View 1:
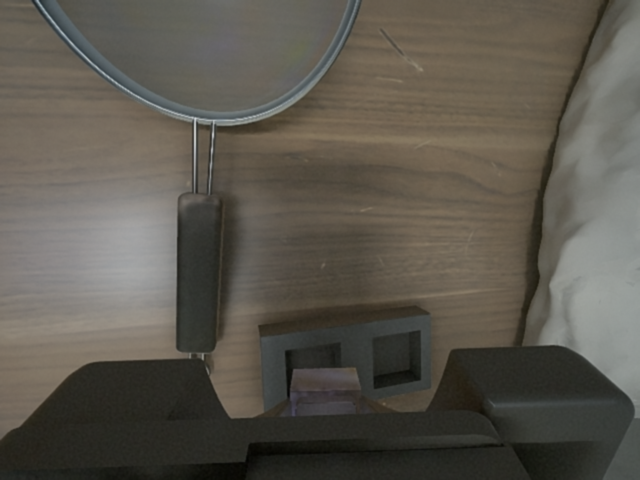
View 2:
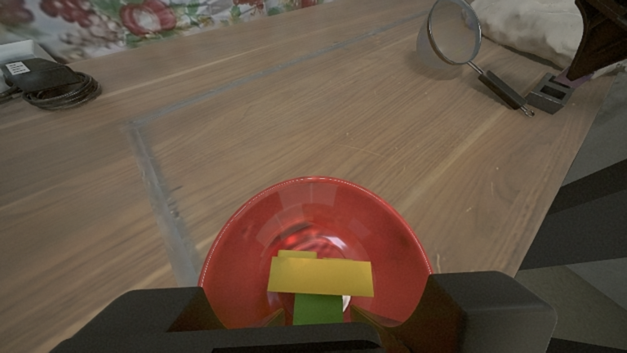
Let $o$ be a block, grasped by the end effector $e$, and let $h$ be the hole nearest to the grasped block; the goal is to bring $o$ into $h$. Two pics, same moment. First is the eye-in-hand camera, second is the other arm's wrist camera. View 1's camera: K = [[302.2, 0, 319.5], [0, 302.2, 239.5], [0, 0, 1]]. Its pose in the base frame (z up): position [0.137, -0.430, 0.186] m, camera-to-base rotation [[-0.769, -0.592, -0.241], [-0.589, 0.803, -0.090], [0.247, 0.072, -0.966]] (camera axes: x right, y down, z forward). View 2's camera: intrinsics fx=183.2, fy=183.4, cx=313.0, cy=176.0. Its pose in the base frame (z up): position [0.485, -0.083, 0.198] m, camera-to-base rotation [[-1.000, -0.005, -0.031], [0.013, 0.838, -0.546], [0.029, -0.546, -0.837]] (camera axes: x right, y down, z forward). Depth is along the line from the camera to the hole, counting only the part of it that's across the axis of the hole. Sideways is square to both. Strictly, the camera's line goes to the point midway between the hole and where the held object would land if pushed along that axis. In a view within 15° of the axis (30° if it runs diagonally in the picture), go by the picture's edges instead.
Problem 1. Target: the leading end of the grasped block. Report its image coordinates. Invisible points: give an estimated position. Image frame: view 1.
(325, 397)
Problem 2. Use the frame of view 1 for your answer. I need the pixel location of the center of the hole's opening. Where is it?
(314, 373)
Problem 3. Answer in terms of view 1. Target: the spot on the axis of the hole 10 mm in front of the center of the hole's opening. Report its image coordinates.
(318, 382)
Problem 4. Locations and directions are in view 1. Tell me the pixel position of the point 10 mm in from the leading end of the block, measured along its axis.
(325, 410)
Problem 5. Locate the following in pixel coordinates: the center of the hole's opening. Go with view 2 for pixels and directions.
(553, 92)
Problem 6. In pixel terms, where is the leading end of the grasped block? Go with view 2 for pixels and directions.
(569, 79)
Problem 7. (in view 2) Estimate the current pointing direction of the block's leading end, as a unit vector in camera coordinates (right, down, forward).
[0.14, 0.40, 0.91]
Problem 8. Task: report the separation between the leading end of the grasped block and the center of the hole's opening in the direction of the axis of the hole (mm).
24
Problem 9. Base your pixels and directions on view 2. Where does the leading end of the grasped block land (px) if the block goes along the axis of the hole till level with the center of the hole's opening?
(553, 92)
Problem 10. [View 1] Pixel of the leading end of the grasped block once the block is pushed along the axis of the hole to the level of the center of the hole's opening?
(314, 374)
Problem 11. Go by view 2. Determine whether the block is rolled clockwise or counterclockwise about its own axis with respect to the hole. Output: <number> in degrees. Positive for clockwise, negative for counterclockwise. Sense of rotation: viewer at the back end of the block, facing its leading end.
+1
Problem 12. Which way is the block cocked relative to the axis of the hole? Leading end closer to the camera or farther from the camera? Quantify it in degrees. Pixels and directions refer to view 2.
14° farther
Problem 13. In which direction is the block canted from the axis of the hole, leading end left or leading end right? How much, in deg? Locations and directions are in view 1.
13° right
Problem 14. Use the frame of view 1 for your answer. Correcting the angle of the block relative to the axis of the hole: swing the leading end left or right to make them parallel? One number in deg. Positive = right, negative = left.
-13
